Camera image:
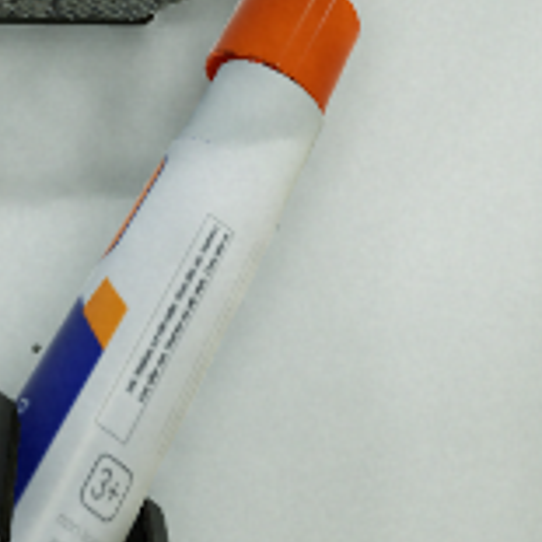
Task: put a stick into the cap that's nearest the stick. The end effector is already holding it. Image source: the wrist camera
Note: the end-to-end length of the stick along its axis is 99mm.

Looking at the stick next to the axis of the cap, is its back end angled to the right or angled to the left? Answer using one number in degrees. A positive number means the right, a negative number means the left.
-1.7
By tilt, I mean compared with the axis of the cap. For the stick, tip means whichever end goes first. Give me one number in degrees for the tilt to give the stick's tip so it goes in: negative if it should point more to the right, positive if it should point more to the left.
+1.7°
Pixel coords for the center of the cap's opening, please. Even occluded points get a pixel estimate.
[260, 93]
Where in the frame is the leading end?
[269, 99]
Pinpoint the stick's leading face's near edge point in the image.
[282, 74]
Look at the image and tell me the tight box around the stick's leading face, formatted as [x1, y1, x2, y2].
[218, 60, 323, 137]
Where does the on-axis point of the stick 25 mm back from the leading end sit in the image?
[211, 204]
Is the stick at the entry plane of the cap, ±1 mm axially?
yes
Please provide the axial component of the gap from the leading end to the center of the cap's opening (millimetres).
1
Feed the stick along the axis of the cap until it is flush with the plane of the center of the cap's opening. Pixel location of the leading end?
[270, 97]
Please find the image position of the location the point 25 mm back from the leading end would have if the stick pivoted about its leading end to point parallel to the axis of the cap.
[215, 206]
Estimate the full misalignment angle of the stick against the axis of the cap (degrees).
1.7
